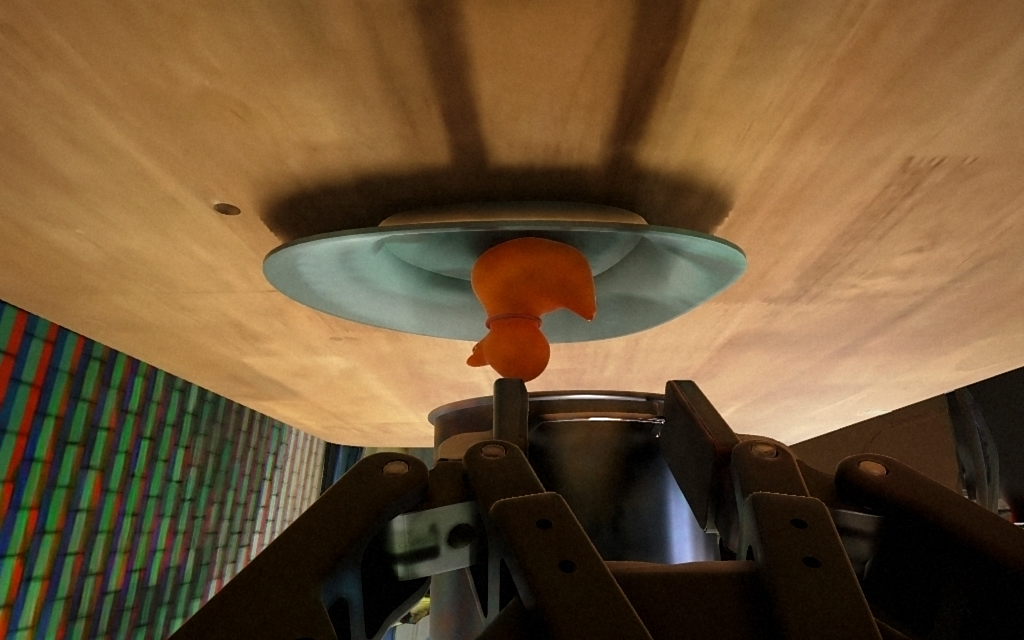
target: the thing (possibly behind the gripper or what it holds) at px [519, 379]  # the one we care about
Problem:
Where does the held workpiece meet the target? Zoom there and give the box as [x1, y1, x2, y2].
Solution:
[290, 120, 790, 620]
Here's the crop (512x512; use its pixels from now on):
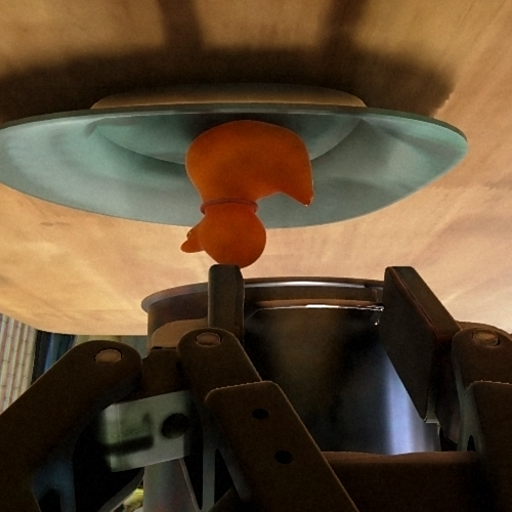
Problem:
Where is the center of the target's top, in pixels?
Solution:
(234, 265)
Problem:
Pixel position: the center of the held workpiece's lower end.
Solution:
(285, 303)
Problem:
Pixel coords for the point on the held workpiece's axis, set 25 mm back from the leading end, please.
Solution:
(287, 380)
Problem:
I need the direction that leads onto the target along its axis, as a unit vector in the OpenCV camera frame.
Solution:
[0.00, -0.95, 0.31]
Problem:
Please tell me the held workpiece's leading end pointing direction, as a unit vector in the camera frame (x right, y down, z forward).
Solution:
[-0.01, -0.95, 0.30]
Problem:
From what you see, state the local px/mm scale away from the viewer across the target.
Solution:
0.6
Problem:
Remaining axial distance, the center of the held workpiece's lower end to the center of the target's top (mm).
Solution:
16 mm
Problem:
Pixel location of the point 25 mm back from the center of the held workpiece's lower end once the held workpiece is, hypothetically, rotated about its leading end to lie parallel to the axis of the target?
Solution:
(287, 380)
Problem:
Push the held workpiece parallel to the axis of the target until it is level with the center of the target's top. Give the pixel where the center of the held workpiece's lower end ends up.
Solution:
(283, 256)
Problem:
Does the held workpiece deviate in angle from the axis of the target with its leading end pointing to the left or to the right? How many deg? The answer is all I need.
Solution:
0 degrees
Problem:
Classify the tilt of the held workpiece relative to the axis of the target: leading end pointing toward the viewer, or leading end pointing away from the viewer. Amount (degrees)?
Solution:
Toward, 1 degree
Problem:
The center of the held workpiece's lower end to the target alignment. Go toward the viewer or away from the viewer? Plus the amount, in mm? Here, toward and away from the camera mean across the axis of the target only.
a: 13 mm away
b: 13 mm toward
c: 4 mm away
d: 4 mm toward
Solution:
a
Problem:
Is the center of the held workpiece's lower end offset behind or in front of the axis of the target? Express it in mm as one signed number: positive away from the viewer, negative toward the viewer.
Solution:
-13
